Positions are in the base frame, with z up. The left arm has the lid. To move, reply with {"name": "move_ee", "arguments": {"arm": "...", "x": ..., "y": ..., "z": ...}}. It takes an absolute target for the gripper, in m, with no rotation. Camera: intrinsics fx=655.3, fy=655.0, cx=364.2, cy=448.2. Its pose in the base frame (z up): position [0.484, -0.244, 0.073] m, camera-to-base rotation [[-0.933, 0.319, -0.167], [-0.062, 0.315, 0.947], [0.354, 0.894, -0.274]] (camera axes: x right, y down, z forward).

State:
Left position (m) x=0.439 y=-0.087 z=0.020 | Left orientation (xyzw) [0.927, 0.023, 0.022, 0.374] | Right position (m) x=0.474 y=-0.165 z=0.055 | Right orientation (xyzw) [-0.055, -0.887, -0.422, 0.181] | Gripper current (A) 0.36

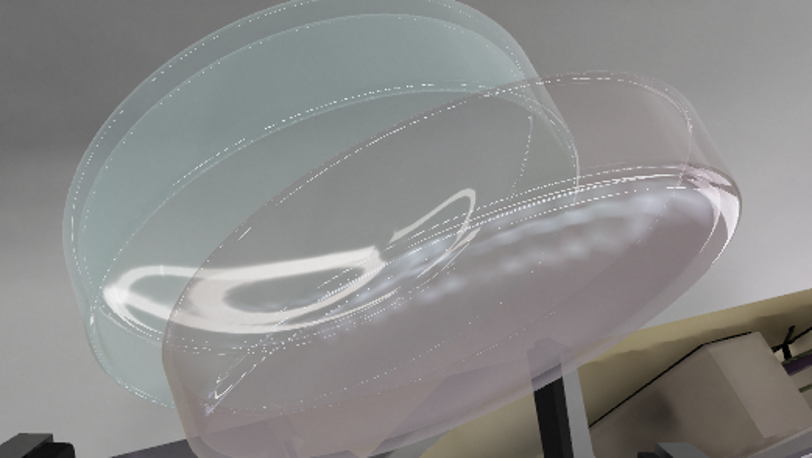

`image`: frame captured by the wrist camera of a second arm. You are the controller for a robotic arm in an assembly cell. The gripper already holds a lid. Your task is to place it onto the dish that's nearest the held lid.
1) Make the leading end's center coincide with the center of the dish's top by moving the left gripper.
{"name": "move_ee", "arguments": {"arm": "left", "x": 0.454, "y": -0.085, "z": 0.015}}
